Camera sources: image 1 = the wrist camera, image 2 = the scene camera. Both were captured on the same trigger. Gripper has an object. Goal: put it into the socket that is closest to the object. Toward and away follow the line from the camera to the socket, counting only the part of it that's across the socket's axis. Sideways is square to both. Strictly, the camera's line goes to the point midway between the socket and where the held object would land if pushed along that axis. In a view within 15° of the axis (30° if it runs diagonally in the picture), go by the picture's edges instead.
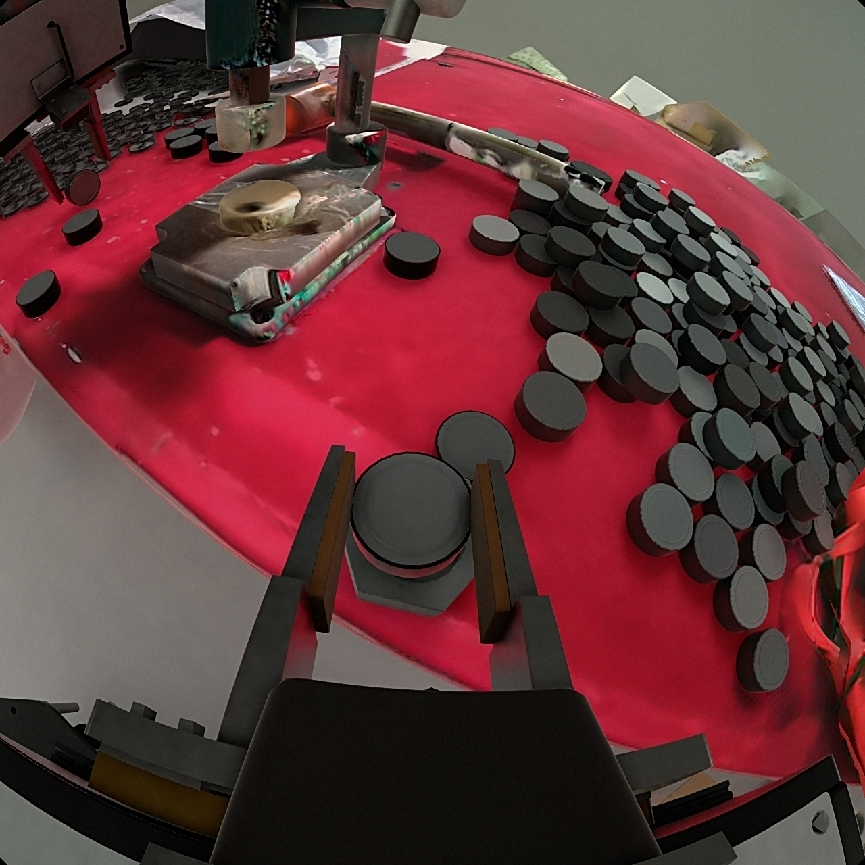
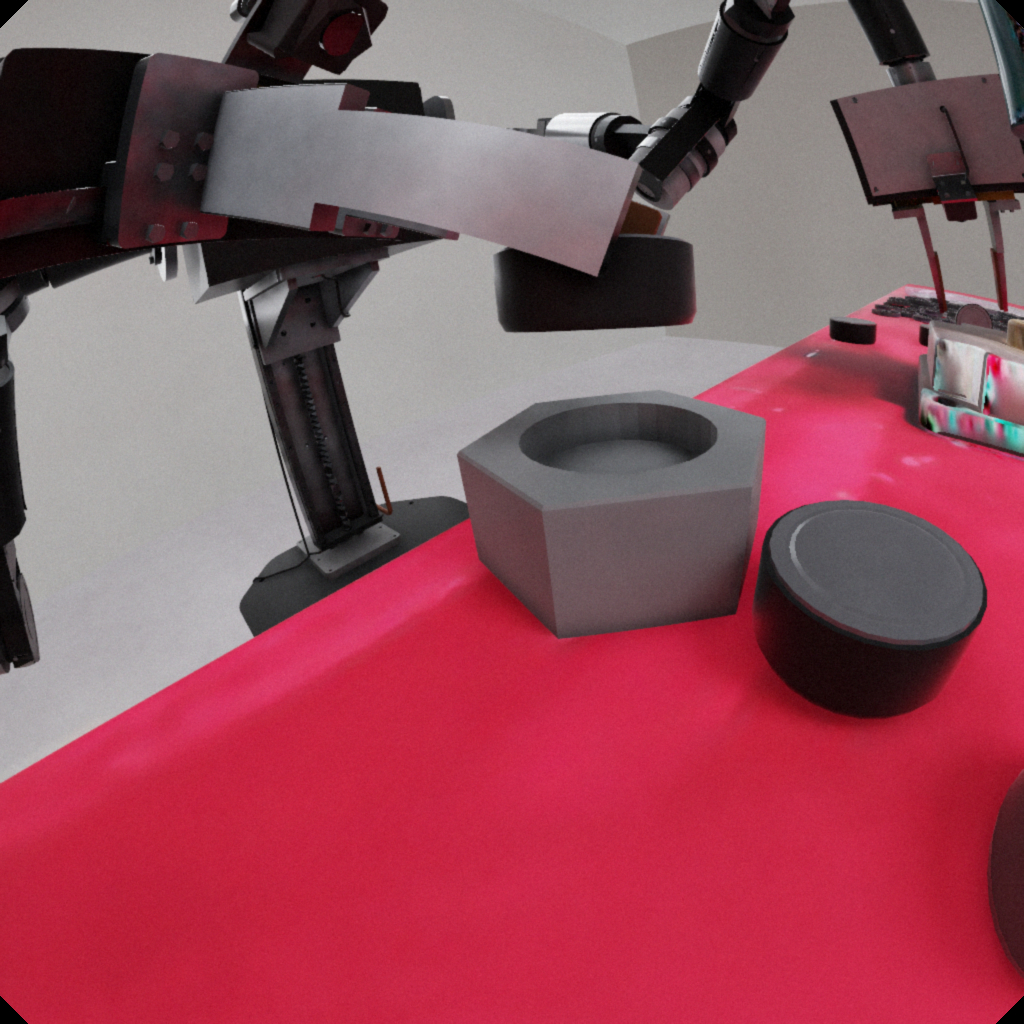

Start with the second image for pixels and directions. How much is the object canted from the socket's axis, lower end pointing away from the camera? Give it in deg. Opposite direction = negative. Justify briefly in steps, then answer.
If it were straight, the object would be seen about 83° from end-on
It's seen about 87° from end-on
Its rear end leans 87 - 83 = 4° away from the camera, so its lower end points toward the camera
=> -4
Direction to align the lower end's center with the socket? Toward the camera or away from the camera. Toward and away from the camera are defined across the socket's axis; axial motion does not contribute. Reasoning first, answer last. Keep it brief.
The second image: lower end at (598, 323), socket at (618, 431)
The first image: lower end at (410, 523), socket at (417, 532)
Let g be the gap along the axis, d the offset away from the second image's camera, and s the offset to the right in the second image
s ≈ -1.9 mm
In the second image it looks 19.3 mm out along the axis: 0.94 g + 0.34 d = 19.3
In the first image it looks -3.3 mm across the axis (right is positive): -0.82 d - 0.57 s = -3.3
Solving: g = 18.6 mm, d = 5.3 mm
=> Toward
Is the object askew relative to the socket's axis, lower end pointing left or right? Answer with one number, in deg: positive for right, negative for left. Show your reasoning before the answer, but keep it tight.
Lower end at (598, 323)
10 mm back along its center line: (593, 268)
If it were straight, that would be at (591, 268)
The difference has a component of 1.9 px right
At about 5.77 px/mm, that's 1.9 / 5.77 = 0.3 mm
Its rear end leans asin(0.3 / 10) = 2° that way, so its lower end points left
=> -2
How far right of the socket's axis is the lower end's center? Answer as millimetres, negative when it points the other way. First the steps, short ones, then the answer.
Lower end at (598, 323), socket at (618, 431)
Gap along the axis ≈ 18.6 mm
Pushed straight in, it lands at (606, 422)
Its miss has a component of 10.5 px left
Scale that way ≈ 5.45 px/mm
Offset = 10.5 / 5.45 = 1.9 mm
=> -1.9
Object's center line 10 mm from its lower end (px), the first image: (411, 511)
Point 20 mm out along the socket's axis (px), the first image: (426, 513)
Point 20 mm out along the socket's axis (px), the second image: (608, 318)
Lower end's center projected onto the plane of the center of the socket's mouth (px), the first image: (403, 539)
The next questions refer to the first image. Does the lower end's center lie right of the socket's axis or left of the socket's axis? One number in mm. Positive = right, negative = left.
-3.4
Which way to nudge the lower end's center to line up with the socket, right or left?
Right
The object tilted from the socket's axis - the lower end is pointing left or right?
Right
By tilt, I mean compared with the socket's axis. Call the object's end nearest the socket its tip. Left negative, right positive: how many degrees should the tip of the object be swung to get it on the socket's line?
-4°
